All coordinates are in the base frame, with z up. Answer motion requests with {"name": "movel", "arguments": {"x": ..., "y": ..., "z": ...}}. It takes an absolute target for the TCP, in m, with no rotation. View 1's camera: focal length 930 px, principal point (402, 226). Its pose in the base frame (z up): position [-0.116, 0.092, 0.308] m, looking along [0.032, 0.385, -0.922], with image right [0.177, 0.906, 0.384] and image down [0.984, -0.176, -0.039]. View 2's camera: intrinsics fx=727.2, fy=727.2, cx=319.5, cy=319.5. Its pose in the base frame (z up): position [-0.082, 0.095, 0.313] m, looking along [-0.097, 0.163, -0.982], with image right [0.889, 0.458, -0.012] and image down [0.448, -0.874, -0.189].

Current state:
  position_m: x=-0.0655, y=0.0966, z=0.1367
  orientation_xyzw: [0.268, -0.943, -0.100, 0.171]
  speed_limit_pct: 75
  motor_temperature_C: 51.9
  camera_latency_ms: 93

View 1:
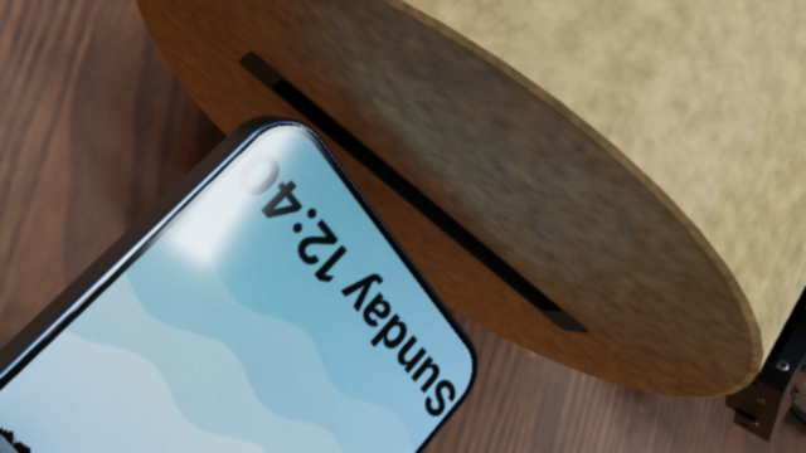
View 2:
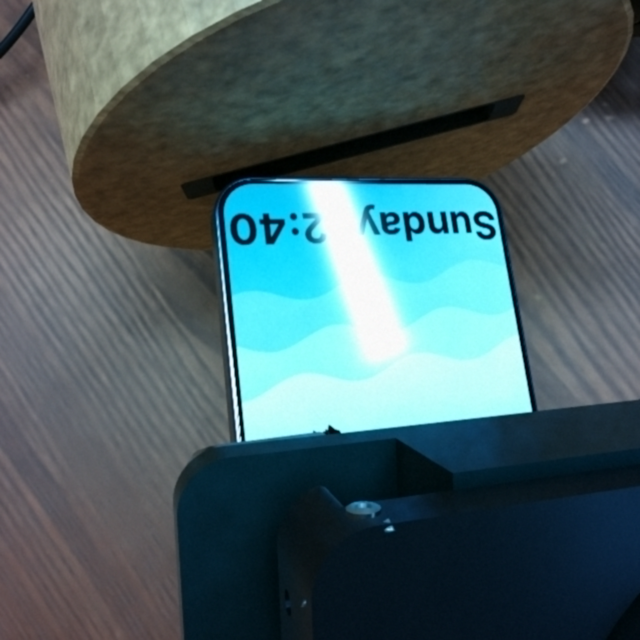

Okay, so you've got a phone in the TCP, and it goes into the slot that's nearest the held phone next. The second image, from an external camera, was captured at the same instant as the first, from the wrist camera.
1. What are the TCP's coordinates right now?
x=-0.0655, y=0.0966, z=0.1367

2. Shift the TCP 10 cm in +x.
{"name": "movel", "arguments": {"x": 0.0345, "y": 0.0966, "z": 0.1367}}
